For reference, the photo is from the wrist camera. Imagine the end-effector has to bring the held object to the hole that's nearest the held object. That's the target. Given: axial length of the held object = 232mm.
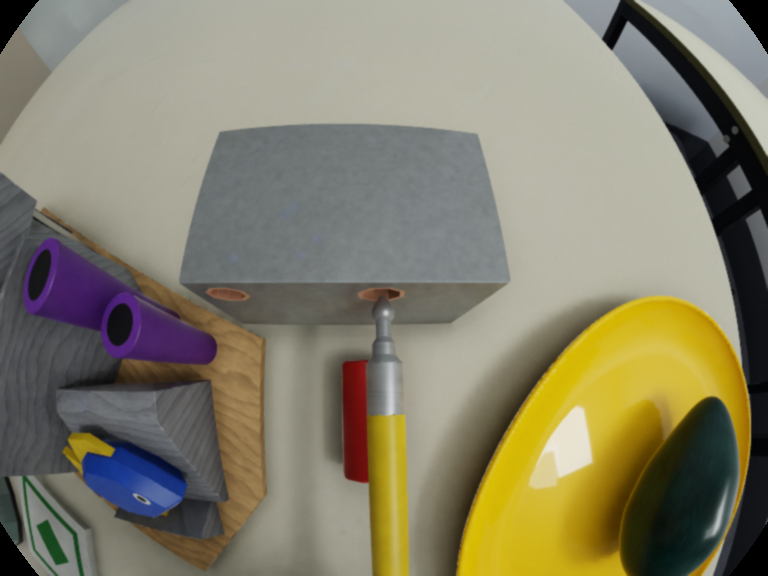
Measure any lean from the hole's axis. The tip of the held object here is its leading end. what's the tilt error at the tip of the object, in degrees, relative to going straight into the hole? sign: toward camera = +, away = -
-3.4°
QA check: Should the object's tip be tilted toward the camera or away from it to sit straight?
The tip should be tilted 3.4° toward the camera.
